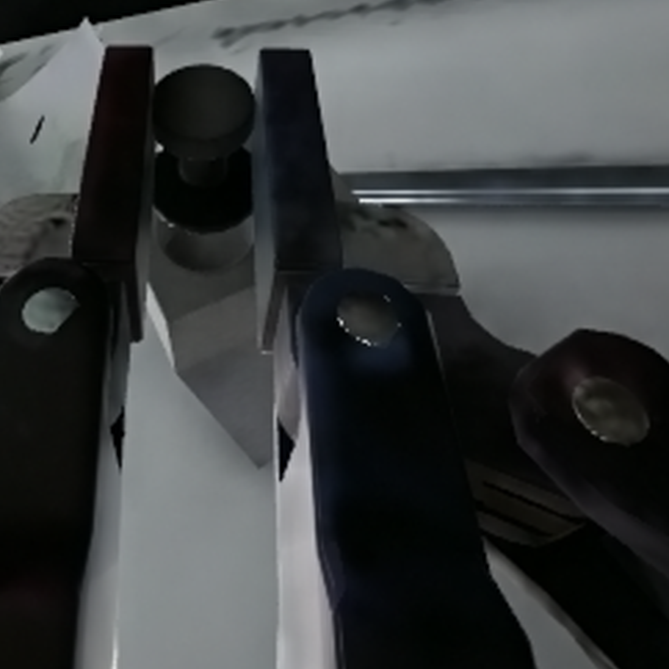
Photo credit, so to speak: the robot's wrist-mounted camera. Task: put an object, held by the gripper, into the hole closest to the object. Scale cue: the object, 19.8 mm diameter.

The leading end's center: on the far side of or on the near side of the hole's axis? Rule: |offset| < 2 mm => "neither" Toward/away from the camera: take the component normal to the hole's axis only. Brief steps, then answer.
Leading end at [204, 187], hole at [205, 228]
Gap along the axis ≈ 28.9 mm
Pushed straight in, it lands at [209, 271]
Its miss has a component of 42.6 px to the near side
Scale that way ≈ 4.06 px/mm
Offset = 42.6 / 4.06 = 10.5 mm
=> Near side
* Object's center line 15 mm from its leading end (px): [202, 130]
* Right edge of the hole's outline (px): [255, 226]
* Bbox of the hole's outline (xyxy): [156, 189, 254, 272]
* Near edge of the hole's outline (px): [208, 272]
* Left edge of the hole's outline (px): [156, 230]
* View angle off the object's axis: 37 degrees
